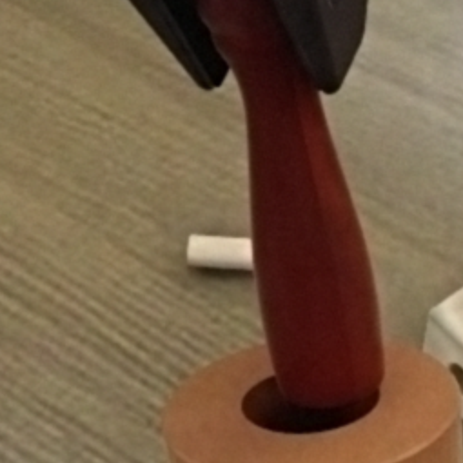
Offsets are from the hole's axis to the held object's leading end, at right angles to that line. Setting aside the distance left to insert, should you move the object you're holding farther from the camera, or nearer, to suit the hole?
Nearer

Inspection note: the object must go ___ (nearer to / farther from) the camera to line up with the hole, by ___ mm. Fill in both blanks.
Nearer to, 2.8 mm

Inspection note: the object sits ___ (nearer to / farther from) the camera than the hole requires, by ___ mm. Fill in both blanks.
Farther from, 2.8 mm

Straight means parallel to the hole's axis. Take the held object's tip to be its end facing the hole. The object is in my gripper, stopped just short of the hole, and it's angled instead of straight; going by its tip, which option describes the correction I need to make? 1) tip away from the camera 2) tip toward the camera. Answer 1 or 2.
2

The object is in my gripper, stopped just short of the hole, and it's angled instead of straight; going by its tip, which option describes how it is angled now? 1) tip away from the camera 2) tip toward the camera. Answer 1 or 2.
1

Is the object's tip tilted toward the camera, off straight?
No.

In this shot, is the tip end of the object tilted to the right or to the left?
It's tilted to the right.

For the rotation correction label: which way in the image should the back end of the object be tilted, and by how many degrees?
Right, 4°

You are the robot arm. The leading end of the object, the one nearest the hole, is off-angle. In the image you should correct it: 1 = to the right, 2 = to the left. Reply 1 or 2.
2

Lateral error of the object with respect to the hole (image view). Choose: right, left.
Right

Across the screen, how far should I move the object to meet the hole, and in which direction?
3.9 mm to the left

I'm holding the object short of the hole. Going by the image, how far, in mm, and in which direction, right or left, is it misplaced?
3.9 mm, right
